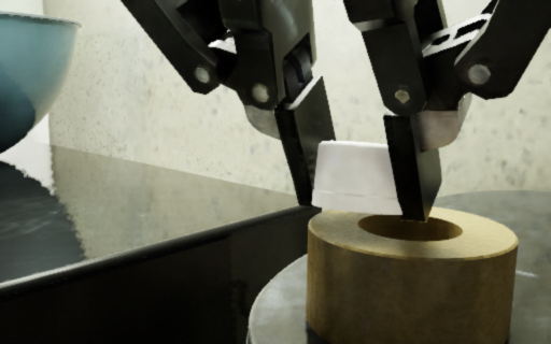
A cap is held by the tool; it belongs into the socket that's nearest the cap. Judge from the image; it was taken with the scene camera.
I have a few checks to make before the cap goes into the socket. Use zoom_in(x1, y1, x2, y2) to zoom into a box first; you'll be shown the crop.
zoom_in(190, 14, 520, 344)
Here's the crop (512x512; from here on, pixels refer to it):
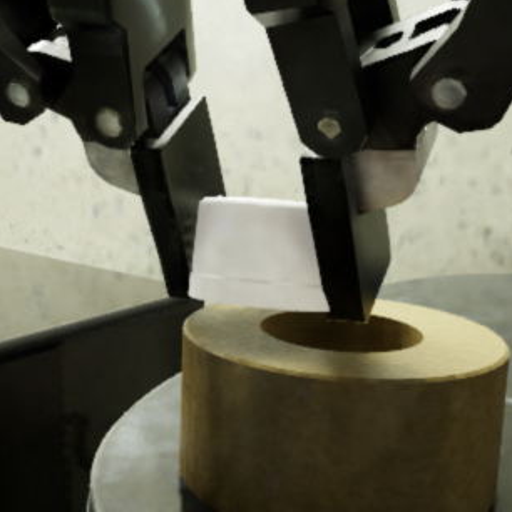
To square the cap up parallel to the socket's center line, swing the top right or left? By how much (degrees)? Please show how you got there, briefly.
Leading end at x=262, y=303
10 mm back along its center line: x=266, y=252
If it were straight, that would be at x=264, y=253
The difference has a component of 2.0 px right
At about 5.15 px/mm, that's 2.0 / 5.15 = 0.4 mm
Its top leans asin(0.4 / 10) = 2° that way, so its leading end points left
Answer: Left, 2°
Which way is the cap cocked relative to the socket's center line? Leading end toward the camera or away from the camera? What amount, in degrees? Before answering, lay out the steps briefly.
If it were straight, the cap would be seen about 77° from end-on
It's seen about 86° from end-on
Its top leans 86 - 77 = 9° away from the camera, so its leading end points toward the camera
Answer: Toward, 9°
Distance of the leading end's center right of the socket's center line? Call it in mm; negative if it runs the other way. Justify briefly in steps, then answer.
Leading end at x=262, y=303, socket at x=340, y=329
Gap along the axis ≈ 4.3 mm
Pushed straight in, it lands at x=261, y=324
Its miss has a component of 79.2 px left
Scale that way ≈ 5.18 px/mm
Offset = 79.2 / 5.18 = 15.3 mm
Answer: -15.3
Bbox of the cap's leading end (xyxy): [188, 294, 337, 312]
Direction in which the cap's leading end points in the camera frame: [-0.09, 1.00, 0.01]
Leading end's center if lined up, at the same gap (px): x=341, y=307
